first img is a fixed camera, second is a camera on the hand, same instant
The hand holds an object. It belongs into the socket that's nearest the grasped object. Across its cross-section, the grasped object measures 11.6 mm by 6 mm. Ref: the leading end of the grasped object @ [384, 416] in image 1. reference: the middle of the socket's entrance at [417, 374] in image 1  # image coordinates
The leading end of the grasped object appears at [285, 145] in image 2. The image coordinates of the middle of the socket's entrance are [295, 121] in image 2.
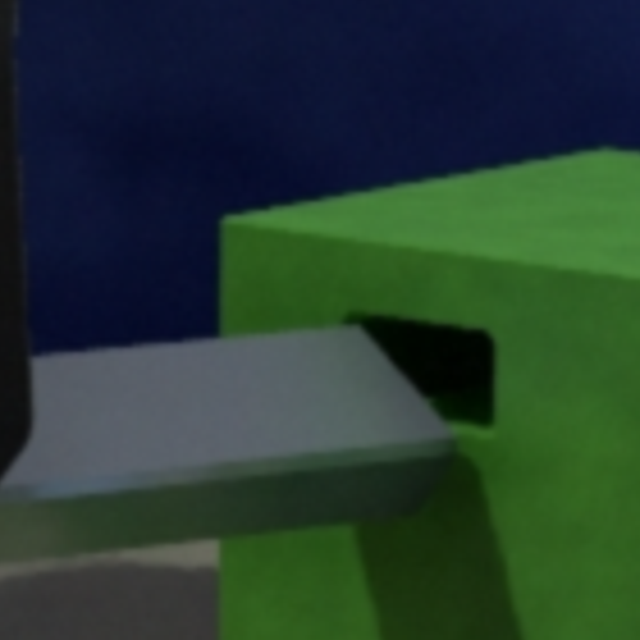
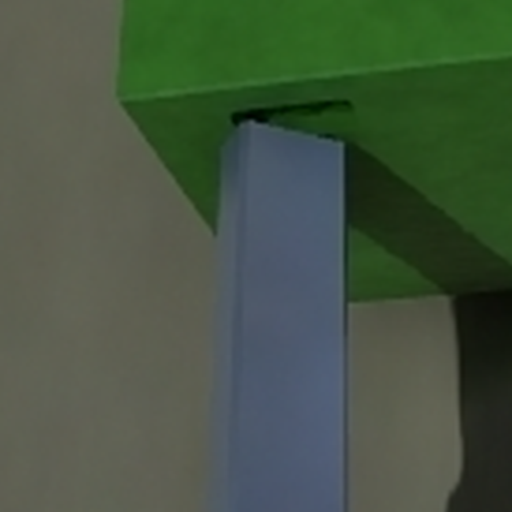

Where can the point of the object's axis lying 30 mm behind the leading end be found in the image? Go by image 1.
[66, 450]
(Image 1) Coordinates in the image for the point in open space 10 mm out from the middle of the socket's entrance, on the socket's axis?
[314, 394]
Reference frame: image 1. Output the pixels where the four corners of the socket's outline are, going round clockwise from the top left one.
[341, 309], [495, 331], [494, 439], [340, 416]
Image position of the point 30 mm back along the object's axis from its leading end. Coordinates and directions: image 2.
[280, 427]
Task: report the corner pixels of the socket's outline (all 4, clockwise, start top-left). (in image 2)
[227, 112], [349, 98], [361, 130], [244, 142]
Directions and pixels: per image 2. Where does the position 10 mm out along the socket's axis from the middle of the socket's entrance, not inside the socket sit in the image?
[295, 212]
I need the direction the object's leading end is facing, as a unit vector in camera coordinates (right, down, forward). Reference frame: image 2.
[0.02, -0.88, 0.47]
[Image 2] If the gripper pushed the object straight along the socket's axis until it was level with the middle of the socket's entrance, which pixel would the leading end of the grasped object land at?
[285, 135]
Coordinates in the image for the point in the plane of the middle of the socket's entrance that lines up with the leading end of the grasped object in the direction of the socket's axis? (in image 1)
[396, 414]
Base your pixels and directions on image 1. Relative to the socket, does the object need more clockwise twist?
No.
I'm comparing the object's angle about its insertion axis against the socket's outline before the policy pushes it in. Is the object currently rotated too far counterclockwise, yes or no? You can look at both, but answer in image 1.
No.
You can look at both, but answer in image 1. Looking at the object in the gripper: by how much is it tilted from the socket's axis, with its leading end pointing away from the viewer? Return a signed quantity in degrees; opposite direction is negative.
1
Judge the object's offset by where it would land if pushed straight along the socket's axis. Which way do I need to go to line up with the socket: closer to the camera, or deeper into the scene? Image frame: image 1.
Closer to the camera.
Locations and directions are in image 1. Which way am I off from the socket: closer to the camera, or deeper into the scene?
Deeper into the scene.
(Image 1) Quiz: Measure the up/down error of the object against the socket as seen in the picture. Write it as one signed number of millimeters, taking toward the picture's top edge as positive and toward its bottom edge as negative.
-2.2 mm
